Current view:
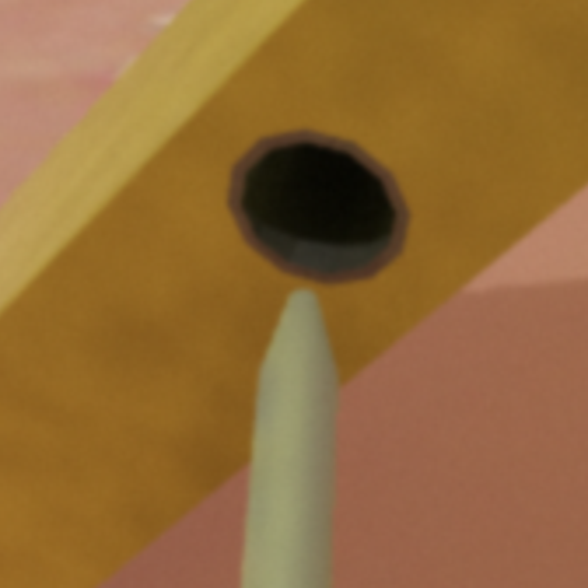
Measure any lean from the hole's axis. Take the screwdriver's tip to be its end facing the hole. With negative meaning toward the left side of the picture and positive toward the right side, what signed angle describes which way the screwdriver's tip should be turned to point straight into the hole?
+11.4°
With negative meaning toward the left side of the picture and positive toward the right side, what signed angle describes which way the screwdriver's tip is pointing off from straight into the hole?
-11.4°
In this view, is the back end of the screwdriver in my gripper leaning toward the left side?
No
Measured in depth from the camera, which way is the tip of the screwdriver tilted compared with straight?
Away from the camera
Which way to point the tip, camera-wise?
Toward the camera.
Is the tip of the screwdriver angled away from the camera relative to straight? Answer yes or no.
yes
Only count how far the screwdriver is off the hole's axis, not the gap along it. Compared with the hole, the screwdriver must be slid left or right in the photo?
Left
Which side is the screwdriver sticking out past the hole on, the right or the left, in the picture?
right
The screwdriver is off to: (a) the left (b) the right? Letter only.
b
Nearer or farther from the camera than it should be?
nearer
